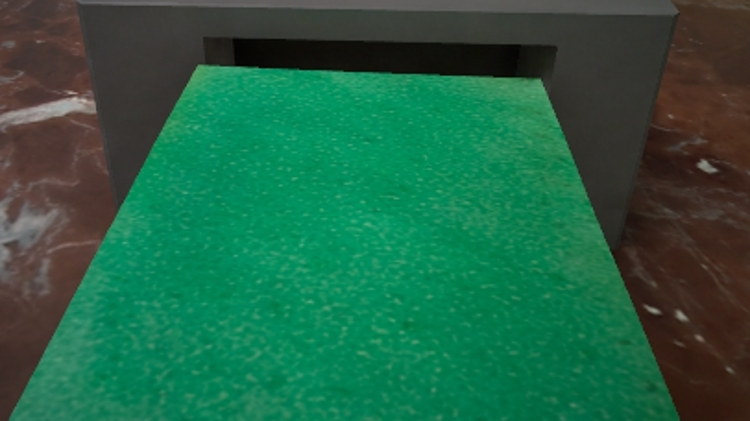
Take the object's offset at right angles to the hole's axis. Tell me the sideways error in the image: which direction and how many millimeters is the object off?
Left, 2 mm
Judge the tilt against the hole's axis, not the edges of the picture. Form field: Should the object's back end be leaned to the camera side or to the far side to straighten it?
The back end should be leaned 4° to the far side.
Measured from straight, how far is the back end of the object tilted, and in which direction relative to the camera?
4°, toward the camera
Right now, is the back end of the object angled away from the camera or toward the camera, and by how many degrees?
Toward the camera, 4 degrees
